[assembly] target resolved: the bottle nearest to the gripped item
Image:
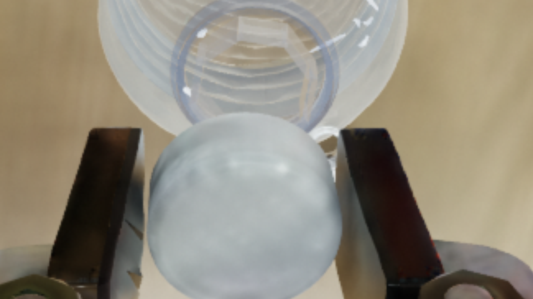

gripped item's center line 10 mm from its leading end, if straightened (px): (240, 229)
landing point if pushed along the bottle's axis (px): (245, 105)
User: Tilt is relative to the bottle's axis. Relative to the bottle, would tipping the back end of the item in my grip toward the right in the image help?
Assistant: No
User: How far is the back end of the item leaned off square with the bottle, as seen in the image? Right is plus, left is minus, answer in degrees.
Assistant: 3°
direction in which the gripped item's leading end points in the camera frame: [-0.07, -0.50, 0.86]
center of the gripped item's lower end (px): (242, 191)
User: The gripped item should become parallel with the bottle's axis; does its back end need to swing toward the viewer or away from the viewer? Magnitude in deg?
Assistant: toward, 8°
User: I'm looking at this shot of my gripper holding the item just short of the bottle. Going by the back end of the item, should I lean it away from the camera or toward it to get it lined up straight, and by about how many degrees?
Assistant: Toward the camera, 8°
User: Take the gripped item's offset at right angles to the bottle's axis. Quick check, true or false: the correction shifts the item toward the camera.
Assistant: True
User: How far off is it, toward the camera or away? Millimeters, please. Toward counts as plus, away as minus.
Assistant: -2.4 mm
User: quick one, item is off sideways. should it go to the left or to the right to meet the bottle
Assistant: to the right
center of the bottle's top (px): (252, 93)
